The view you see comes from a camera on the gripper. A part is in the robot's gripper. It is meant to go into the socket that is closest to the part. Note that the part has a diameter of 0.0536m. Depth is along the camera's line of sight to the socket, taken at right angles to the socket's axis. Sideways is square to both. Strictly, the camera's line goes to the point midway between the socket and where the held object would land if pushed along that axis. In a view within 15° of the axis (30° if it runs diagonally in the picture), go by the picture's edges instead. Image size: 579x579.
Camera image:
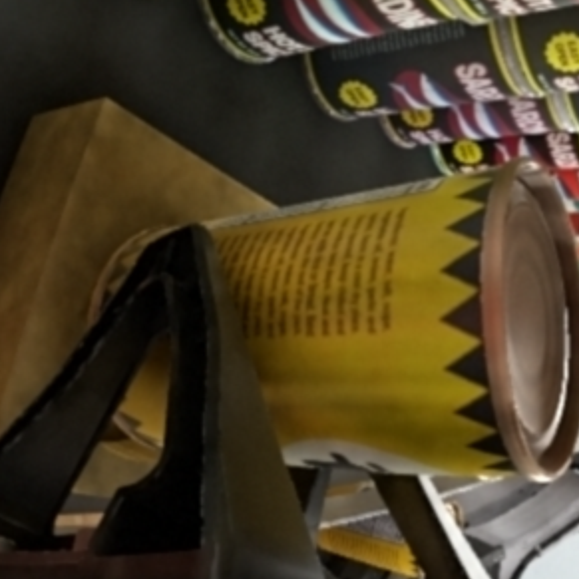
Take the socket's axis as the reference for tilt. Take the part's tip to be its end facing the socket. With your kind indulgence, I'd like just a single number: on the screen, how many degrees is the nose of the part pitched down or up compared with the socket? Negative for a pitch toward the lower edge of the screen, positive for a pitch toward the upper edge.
-8°

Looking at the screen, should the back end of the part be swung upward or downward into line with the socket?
downward

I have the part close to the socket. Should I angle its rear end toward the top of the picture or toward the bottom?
Bottom

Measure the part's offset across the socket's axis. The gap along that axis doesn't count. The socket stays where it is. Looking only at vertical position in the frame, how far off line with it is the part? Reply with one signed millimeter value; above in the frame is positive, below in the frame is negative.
+5.1 mm

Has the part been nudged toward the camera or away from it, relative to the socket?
Toward it

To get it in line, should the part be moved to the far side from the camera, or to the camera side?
To the far side from the camera, 4.0 mm.

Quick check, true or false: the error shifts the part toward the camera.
True
